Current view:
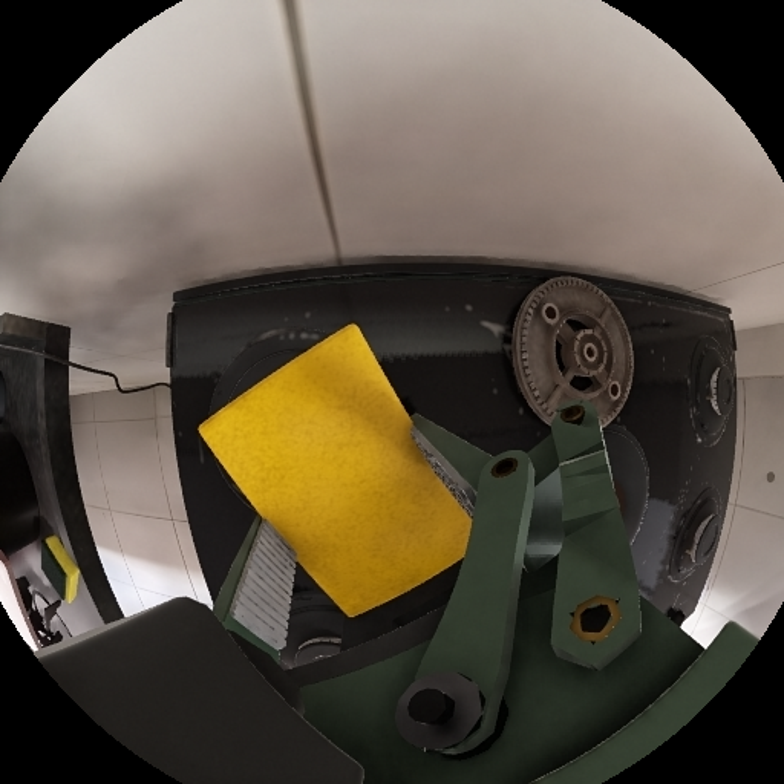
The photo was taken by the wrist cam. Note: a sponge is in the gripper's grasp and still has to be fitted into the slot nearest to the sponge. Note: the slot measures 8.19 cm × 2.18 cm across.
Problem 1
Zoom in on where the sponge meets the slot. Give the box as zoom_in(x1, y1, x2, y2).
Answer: zoom_in(190, 350, 560, 720)
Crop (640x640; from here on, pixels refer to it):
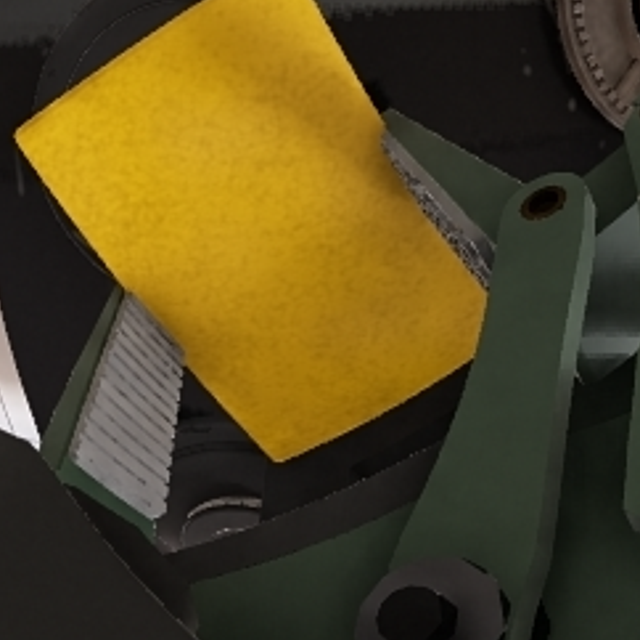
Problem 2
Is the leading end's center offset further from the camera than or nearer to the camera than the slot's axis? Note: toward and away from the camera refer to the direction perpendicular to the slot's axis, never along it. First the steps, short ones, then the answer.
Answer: Leading end at [388, 388], slot at [463, 427]
Gap along the axis ≈ 24.8 mm
Pushed straight in, it lands at [429, 436]
Its miss has a component of 13.2 px further from the camera
Scale that way ≈ 1.94 px/mm
Offset = 13.2 / 1.94 = 6.8 mm
So: Further
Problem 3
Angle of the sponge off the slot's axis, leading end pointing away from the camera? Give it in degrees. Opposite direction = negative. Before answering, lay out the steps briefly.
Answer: If it were straight, the sponge would be seen about 58° from end-on
It's seen about 53° from end-on
Its rear end leans 58 - 53 = 5° nearer to the camera, so its leading end points further from the camera
So: 5
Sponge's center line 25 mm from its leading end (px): [343, 333]
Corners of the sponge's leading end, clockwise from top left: [276, 426], [491, 302], [516, 332], [277, 467]
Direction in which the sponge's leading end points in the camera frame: [0.52, 0.85, 0.12]
